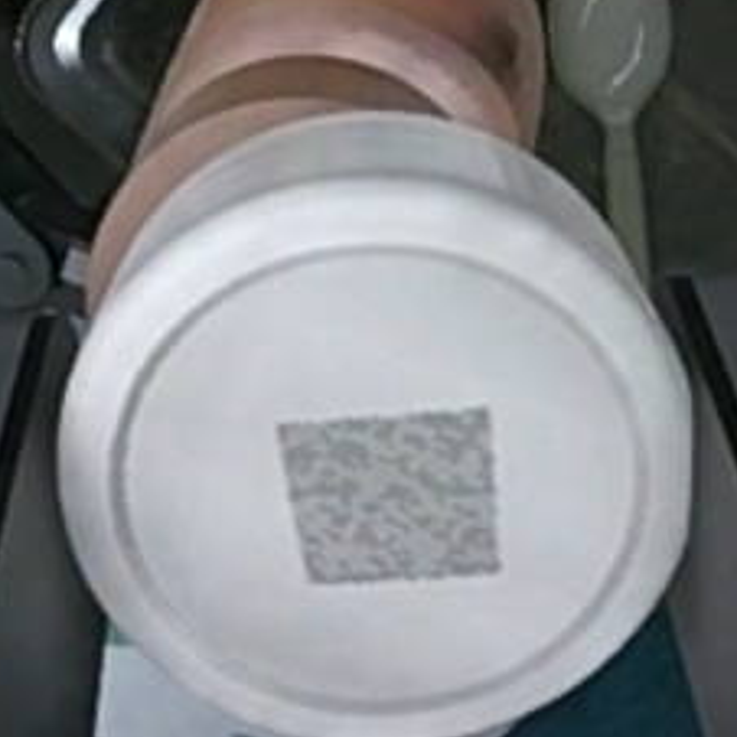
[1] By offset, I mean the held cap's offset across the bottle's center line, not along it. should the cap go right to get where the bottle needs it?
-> no
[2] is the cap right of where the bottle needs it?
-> yes
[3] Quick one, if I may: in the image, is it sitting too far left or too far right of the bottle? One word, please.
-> right
